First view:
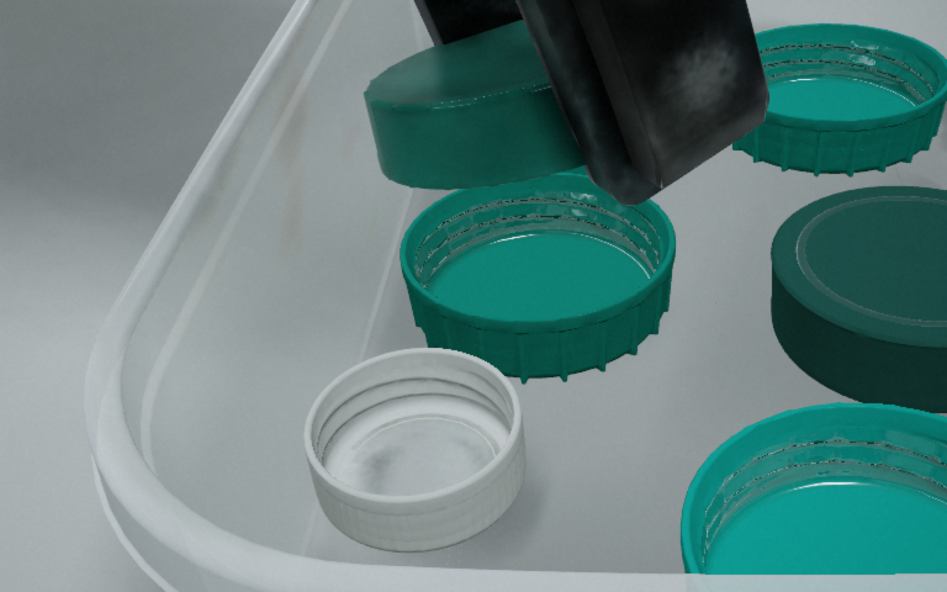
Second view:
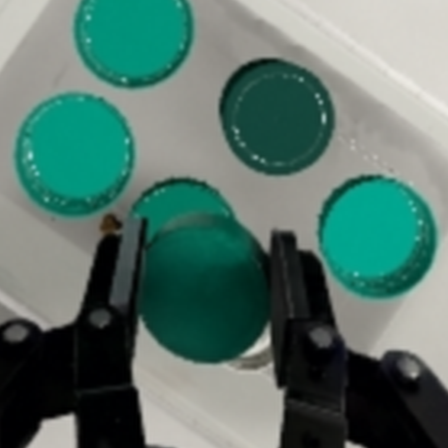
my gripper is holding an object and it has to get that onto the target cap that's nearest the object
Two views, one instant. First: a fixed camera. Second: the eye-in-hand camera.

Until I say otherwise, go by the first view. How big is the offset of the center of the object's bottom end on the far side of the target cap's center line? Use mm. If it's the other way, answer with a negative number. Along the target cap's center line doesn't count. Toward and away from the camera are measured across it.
-7.7
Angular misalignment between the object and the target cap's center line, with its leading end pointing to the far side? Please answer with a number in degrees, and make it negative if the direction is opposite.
-11
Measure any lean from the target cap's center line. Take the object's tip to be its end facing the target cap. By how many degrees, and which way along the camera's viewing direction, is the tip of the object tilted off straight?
11° toward the camera
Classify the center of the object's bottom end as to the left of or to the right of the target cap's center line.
right
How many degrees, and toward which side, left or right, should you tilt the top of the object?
8 degrees, right
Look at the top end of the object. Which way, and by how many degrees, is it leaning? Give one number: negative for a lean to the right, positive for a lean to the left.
+8°
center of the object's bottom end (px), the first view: (534, 128)
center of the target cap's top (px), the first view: (536, 238)
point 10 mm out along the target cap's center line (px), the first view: (531, 180)
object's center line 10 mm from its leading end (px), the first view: (517, 54)
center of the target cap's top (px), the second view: (181, 242)
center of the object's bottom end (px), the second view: (206, 279)
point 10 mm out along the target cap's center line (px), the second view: (182, 253)
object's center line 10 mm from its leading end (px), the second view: (200, 295)
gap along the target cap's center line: 22.3 mm
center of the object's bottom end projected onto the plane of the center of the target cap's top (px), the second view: (202, 251)
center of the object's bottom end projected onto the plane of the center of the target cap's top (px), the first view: (543, 267)
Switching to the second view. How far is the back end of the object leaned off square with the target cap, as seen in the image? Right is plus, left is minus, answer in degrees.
-14°
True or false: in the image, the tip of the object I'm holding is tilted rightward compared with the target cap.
True
